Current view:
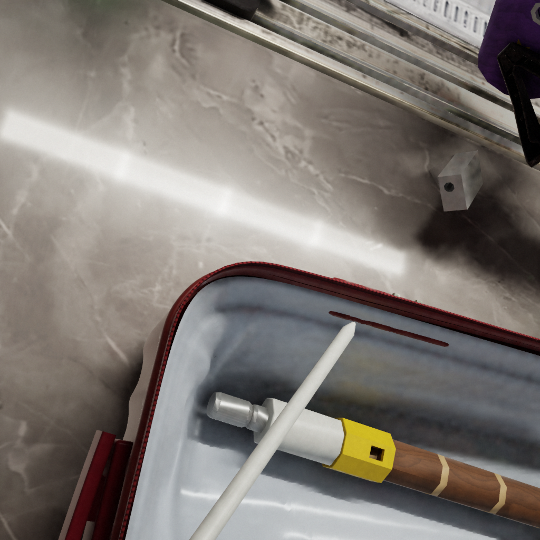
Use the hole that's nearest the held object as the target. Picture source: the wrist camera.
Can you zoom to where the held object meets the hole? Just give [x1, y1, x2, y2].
[280, 150, 520, 390]
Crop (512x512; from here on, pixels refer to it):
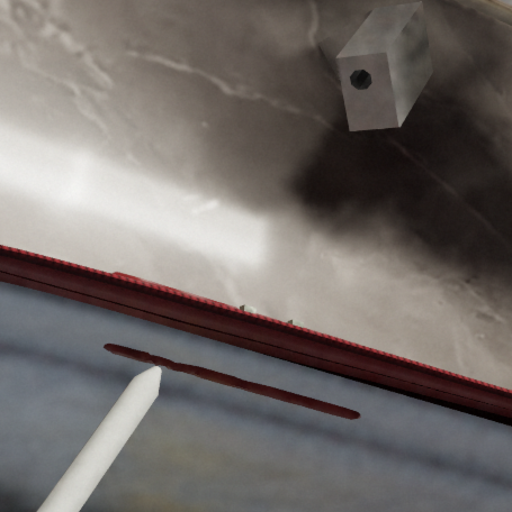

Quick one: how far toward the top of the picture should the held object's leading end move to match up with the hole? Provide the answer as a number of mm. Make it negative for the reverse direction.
-6

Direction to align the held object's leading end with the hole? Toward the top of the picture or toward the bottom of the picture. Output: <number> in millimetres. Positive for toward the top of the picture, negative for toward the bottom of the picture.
-6

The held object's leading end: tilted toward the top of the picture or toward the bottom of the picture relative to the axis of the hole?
Down

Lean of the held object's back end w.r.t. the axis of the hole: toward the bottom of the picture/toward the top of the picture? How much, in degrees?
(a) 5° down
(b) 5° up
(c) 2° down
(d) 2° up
d

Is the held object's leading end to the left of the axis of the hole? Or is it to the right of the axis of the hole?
Right
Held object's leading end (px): (157, 369)
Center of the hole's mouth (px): (360, 79)
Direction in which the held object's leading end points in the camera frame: [0.47, -0.45, 0.76]
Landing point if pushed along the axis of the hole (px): (373, 65)
